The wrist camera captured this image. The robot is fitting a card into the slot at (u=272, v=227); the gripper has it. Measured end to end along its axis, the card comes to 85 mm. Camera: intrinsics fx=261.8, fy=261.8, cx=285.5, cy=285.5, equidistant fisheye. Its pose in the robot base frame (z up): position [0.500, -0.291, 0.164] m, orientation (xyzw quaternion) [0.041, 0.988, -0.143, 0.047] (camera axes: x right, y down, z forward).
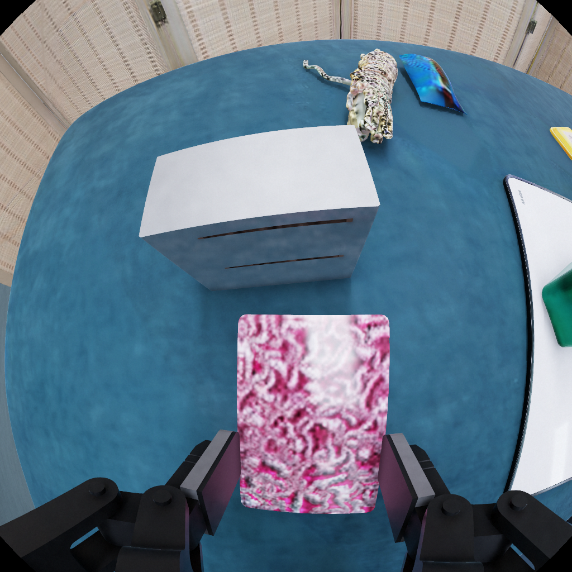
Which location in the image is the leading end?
(313, 315)
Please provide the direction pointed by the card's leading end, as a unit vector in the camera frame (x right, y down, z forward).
[0.02, -0.98, 0.17]
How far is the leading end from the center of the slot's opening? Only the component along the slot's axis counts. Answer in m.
0.034 m
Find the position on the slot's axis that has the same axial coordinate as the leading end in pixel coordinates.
(277, 315)
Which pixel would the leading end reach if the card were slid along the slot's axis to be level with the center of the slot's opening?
(305, 231)
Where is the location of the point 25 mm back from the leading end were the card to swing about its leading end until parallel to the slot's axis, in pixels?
(319, 383)
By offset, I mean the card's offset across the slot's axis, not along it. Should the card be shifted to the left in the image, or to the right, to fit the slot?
It should be shifted to the left.
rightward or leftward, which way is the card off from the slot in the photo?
rightward
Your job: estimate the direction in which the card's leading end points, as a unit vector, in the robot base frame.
[-0.10, -0.99, 0.11]
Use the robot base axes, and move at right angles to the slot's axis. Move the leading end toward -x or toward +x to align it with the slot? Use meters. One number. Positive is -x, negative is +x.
-0.012
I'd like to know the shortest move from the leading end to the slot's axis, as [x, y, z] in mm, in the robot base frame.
[12.5, 0.0, 6.1]
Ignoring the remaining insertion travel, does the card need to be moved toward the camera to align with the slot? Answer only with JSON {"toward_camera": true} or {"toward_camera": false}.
{"toward_camera": true}
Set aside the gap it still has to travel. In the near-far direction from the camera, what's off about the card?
It's too far from the camera.
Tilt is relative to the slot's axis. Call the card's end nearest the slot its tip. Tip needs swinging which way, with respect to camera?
Away from the camera.
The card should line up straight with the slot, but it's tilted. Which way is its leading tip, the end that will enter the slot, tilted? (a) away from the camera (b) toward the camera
b
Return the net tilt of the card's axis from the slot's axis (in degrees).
8
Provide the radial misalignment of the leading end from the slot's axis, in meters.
0.014
